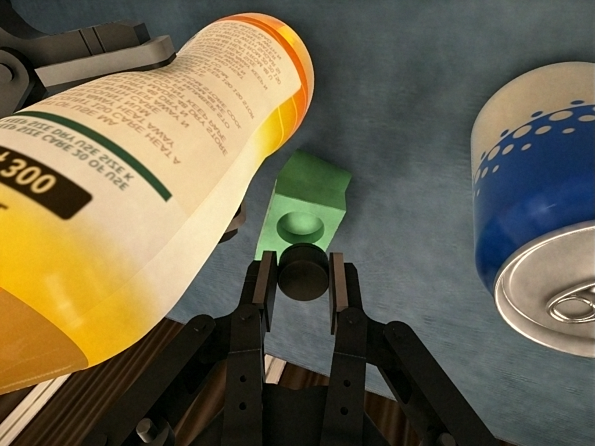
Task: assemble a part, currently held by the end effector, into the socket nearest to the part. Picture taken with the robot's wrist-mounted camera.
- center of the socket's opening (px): (300, 229)
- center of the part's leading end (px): (303, 263)
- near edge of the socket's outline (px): (301, 210)
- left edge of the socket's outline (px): (276, 227)
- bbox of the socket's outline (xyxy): [276, 210, 324, 245]
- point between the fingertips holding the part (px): (302, 271)
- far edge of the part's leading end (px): (302, 283)
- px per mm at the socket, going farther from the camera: 1.1
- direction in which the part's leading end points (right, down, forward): [0.02, -0.47, 0.88]
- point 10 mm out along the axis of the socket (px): (299, 240)
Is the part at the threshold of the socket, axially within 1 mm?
no
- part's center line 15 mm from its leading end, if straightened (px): (302, 284)
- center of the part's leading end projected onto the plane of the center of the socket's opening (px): (305, 231)
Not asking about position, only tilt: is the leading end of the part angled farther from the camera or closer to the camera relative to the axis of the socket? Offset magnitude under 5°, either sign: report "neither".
farther
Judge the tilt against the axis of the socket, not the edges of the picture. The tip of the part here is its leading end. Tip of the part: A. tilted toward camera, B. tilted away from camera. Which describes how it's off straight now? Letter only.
B
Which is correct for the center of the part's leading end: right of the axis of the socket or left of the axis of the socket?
right
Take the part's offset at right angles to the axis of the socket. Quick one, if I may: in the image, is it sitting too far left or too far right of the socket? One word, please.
right
